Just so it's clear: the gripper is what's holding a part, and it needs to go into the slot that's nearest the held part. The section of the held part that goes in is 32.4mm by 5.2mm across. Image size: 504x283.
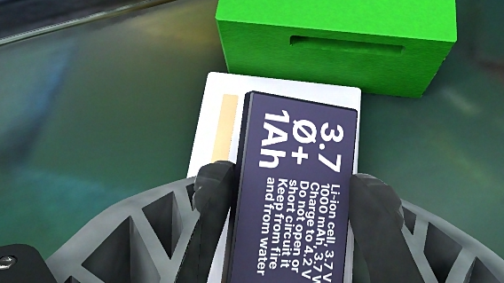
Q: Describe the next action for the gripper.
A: Swing the part's rear end 15 degrees toward the camera, pivoting on its leading end. Roll it 26 degrees counterclockwise, as seen from its rear end. Shift the part 11 mm right and 4 mm away from the camera. Then guide it straight in.
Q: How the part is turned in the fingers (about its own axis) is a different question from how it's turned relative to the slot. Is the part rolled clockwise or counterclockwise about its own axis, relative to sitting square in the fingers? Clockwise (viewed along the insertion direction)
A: clockwise
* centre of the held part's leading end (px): x=303, y=100
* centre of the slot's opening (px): x=346, y=46
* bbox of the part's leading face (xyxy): [244, 89, 360, 110]
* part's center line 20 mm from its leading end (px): x=295, y=175
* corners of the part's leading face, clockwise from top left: x=244, y=91, x=251, y=89, x=360, y=109, x=349, y=110
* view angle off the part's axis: 81 degrees
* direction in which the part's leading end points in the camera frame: [0.11, -0.98, 0.16]
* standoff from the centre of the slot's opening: 21 mm
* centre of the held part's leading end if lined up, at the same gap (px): x=341, y=110
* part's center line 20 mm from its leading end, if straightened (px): x=295, y=172
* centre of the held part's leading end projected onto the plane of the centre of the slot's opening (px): x=310, y=35
